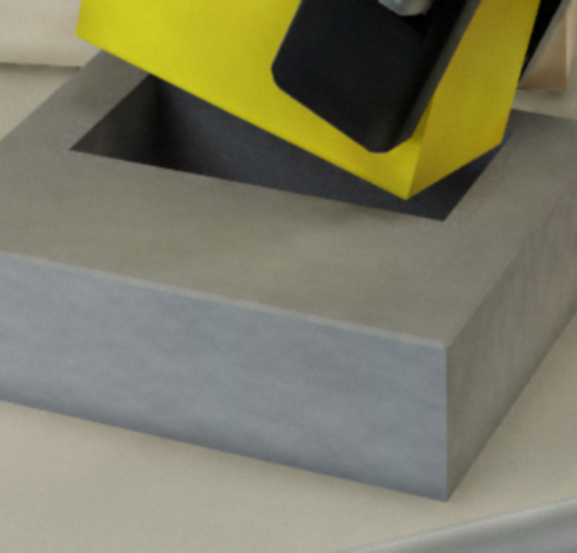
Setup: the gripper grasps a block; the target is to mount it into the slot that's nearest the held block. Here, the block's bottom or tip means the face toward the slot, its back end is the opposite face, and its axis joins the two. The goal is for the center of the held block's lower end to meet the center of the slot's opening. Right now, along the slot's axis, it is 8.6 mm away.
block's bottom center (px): (287,91)
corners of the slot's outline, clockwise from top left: (68,150), (154,69), (514,132), (443,221)
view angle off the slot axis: 62 degrees
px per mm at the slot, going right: 6.5
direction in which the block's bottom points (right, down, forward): [-0.21, 0.85, 0.49]
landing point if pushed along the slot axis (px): (288,141)

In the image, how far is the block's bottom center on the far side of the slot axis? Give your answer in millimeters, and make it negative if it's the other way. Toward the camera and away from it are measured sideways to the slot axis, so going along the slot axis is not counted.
0

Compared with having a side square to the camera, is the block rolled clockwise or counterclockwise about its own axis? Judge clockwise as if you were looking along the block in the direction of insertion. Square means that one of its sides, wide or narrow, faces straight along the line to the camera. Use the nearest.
clockwise

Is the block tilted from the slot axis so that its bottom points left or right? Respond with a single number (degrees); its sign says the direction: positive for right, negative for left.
-14

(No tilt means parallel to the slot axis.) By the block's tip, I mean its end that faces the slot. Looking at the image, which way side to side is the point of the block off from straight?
Left

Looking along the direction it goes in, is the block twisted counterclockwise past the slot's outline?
No.

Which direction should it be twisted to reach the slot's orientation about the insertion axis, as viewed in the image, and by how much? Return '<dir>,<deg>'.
counterclockwise,9

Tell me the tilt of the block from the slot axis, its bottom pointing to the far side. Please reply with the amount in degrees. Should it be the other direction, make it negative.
0

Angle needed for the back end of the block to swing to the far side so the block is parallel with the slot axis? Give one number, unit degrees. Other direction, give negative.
0
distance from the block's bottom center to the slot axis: 0 mm
